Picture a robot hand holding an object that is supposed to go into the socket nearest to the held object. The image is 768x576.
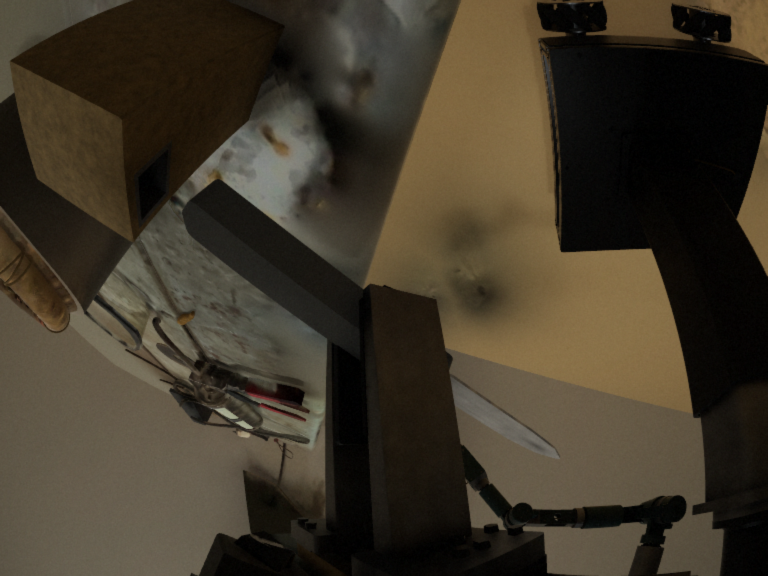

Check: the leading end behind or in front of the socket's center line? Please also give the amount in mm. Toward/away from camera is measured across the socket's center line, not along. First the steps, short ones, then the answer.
Leading end at [195, 200], socket at [153, 185]
Gap along the axis ≈ 10.6 mm
Pushed straight in, it lands at [169, 186]
Its miss has a component of 14.1 px away from the viewer
Scale that way ≈ 1.24 px/mm
Offset = 14.1 / 1.24 = 11.4 mm
=> 11.4 mm behind
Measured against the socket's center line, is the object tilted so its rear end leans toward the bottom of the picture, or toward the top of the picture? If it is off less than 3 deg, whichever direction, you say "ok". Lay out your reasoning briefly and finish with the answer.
Leading end at [195, 200]
50 mm back along its center line: [319, 296]
If it were straight, that would be at [330, 276]
The difference has a component of 22.9 px toward the bottom of the picture
At about 3.22 px/mm, that's 22.9 / 3.22 = 7.1 mm
Its rear end leans asin(7.1 / 50) = 8° that way, so its leading end points toward the top of the picture
=> down
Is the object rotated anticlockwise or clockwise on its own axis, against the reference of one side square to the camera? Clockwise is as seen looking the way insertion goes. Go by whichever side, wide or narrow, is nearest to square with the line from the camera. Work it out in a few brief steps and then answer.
Across its leading end, its midline runs from [181, 212] to [207, 190]
Square to the camera, that would run from [183, 216] to [206, 185]
So it's rolled about 31° clockwise
=> clockwise
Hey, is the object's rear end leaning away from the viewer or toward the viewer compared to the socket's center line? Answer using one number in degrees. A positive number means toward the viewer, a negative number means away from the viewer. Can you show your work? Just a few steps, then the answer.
If it were straight, the object would be seen about 72° from end-on
It's seen about 67° from end-on
Its rear end leans 72 - 67 = 5° toward the viewer, so its leading end points away from the viewer
=> 5
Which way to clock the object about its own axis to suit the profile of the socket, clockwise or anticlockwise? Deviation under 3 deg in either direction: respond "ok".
ok
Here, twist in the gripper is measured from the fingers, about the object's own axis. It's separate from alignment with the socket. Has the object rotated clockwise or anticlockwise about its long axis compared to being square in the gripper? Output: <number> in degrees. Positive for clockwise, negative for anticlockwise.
-2
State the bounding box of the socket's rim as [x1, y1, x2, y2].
[138, 148, 168, 220]
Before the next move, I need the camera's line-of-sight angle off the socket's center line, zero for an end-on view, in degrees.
65
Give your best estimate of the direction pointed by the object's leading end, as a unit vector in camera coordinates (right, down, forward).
[-0.78, -0.59, -0.20]
